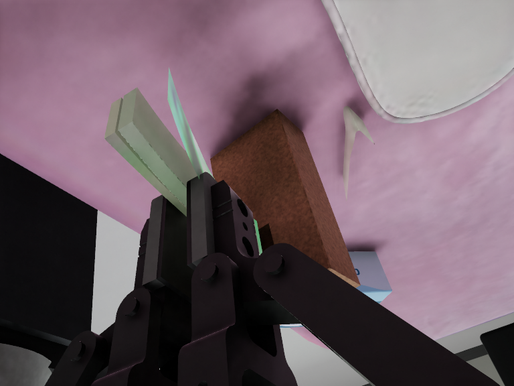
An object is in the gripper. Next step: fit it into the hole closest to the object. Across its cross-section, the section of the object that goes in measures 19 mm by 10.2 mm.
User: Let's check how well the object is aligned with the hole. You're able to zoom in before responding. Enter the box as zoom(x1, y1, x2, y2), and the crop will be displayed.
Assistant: zoom(100, 120, 300, 320)
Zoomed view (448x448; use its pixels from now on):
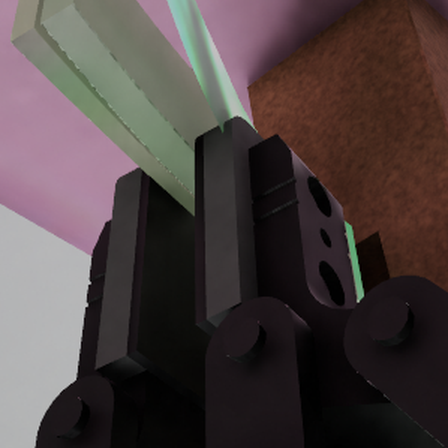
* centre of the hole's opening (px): (362, 294)
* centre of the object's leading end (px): (336, 274)
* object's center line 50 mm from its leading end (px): (171, 103)
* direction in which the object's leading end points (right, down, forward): [0.48, 0.59, 0.65]
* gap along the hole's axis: 7.3 mm
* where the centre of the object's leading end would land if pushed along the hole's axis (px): (360, 287)
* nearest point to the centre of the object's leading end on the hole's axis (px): (338, 282)
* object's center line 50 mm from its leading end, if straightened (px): (125, 165)
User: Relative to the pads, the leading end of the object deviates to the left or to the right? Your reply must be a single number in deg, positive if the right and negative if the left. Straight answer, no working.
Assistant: -1
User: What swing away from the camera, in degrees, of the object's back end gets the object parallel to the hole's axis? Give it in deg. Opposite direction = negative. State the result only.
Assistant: +1
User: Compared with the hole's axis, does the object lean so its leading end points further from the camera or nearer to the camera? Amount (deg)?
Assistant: further, 1°
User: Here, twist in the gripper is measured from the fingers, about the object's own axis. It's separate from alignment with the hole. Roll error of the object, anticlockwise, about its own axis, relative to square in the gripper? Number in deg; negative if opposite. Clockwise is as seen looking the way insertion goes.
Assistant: +1
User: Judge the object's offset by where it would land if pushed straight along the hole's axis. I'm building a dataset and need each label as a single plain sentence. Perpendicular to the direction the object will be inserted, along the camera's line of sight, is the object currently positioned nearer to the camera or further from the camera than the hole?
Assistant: It is positioned further from the camera.
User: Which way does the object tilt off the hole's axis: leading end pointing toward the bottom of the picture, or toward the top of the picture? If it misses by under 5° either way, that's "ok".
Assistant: down
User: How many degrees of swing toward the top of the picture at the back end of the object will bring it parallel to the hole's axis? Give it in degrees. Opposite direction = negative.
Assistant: -13
